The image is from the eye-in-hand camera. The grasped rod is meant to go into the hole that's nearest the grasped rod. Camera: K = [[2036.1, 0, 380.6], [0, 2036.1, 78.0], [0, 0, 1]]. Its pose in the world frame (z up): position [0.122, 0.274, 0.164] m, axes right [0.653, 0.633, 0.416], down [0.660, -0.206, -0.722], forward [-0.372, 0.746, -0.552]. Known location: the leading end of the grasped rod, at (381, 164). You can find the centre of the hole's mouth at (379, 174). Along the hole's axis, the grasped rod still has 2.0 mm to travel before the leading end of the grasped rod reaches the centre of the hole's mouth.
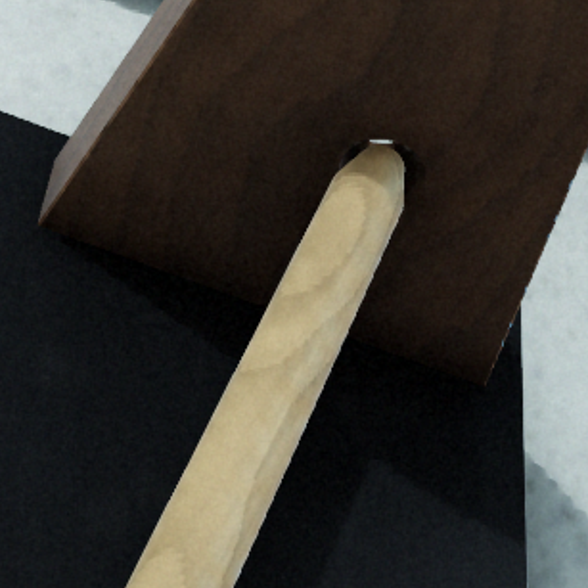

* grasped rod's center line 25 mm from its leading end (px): (313, 307)
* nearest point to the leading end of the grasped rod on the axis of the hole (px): (378, 186)
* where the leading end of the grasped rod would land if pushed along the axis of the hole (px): (382, 152)

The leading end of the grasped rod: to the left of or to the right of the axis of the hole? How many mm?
0 mm

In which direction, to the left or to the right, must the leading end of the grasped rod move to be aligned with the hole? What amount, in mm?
0 mm

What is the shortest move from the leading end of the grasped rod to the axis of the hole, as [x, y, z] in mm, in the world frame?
[0.7, 0.6, -3.0]

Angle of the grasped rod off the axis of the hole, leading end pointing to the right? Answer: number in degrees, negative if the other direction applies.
+13

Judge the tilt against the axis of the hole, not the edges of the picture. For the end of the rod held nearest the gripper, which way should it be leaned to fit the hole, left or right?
right

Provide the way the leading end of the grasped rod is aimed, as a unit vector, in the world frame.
[-0.47, 0.88, 0.04]

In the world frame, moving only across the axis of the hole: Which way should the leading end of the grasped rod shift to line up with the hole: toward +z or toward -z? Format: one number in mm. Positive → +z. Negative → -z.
-3

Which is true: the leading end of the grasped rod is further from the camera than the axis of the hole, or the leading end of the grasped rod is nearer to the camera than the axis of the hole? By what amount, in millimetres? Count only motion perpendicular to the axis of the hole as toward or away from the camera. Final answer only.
nearer, 3 mm

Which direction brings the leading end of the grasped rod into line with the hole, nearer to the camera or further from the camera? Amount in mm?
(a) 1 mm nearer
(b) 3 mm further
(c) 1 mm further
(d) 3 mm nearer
b

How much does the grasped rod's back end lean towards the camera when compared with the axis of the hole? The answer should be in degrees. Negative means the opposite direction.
+3
